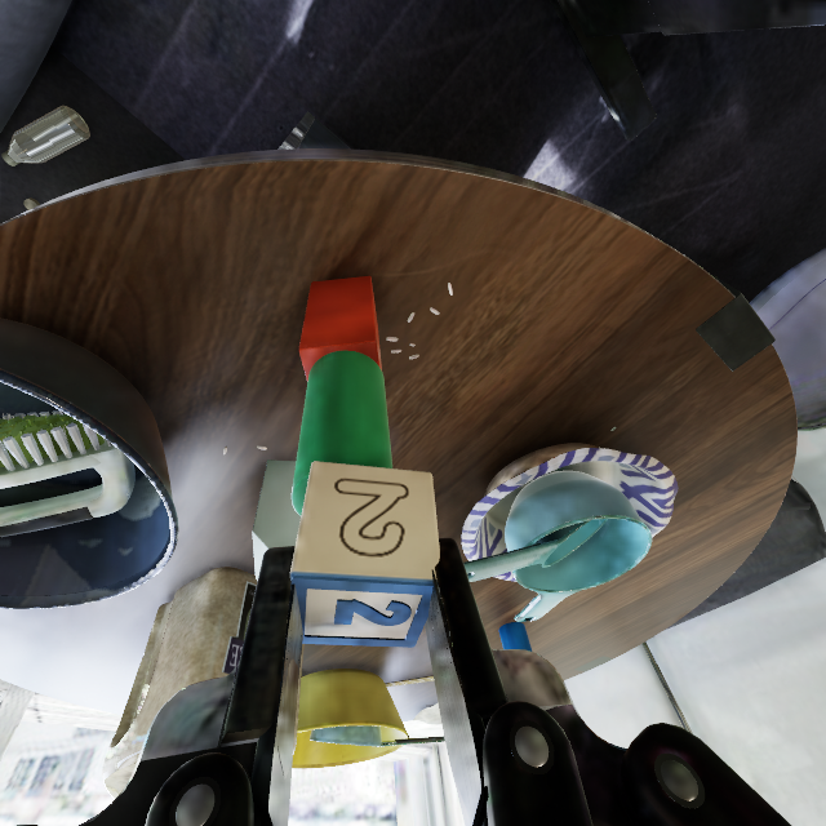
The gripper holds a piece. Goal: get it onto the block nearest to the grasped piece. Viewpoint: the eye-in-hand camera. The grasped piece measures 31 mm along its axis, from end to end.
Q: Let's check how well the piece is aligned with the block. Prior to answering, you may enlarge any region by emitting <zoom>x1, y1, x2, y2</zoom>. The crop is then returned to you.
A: <zoom>230, 440, 460, 670</zoom>
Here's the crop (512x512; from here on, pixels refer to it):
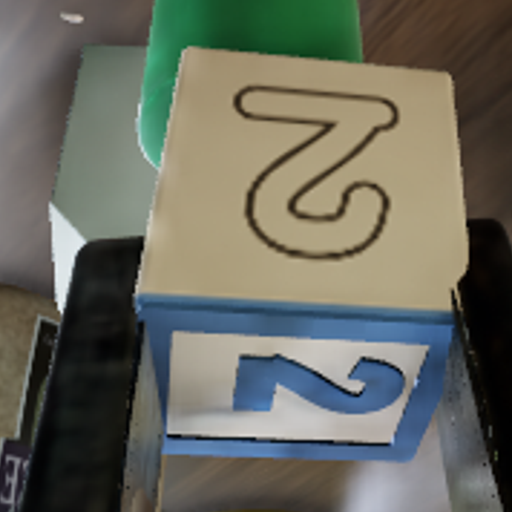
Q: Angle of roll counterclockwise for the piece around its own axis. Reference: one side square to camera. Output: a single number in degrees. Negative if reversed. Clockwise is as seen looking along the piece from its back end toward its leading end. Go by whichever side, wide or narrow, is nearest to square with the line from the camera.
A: -5
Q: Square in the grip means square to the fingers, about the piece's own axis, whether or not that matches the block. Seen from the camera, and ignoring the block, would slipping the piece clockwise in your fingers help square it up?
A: No
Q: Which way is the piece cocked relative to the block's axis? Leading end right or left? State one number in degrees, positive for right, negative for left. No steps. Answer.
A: 4
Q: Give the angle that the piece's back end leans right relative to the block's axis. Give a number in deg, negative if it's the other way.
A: -4
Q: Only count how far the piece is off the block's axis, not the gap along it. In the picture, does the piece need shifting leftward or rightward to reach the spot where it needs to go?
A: It needs shifting leftward.
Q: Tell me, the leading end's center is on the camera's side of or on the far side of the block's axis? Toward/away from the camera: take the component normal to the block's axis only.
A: Camera's side
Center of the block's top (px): (255, 139)
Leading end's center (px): (305, 140)
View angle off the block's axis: 52°
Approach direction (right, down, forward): [-0.11, -0.64, 0.76]
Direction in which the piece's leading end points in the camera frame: [-0.04, -0.64, 0.77]
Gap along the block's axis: 2.4 mm
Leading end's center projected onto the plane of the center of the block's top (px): (304, 125)
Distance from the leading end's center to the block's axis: 6.7 mm
